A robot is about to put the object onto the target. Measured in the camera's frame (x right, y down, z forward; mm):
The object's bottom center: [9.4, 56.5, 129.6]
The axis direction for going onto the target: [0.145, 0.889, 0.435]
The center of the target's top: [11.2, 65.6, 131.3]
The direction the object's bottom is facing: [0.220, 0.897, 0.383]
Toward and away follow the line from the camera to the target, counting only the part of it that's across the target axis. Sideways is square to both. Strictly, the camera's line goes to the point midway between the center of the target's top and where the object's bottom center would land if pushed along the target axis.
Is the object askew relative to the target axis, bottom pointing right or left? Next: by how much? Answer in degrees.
4° right

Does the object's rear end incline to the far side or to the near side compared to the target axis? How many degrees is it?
3° to the far side

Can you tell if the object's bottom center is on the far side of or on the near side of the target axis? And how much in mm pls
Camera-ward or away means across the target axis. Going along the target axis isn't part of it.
2 mm to the far side

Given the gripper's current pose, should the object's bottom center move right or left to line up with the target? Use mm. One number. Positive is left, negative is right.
0
